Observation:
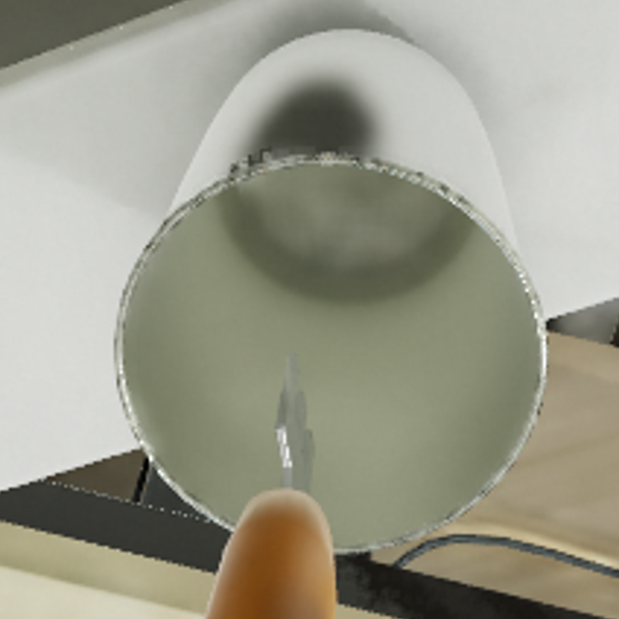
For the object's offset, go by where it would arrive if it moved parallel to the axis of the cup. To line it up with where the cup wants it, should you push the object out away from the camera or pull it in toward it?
Push out
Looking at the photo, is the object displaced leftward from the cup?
Yes
